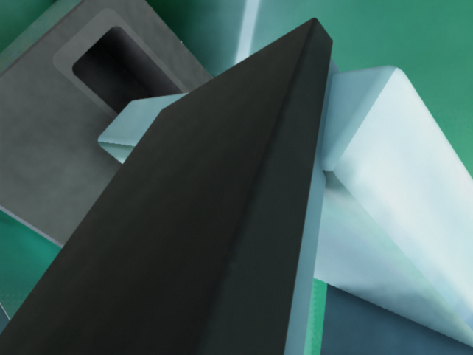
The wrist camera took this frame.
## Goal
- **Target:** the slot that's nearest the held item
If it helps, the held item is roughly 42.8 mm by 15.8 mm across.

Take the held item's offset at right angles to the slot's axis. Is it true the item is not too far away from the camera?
No
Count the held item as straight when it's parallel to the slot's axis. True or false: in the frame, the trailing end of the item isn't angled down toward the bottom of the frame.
True
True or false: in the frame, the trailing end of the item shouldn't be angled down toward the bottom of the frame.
False
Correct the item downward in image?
No
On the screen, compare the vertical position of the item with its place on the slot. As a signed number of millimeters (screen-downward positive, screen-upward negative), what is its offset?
+16.3 mm
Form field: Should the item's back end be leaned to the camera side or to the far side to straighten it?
The back end should be leaned 3° to the far side.
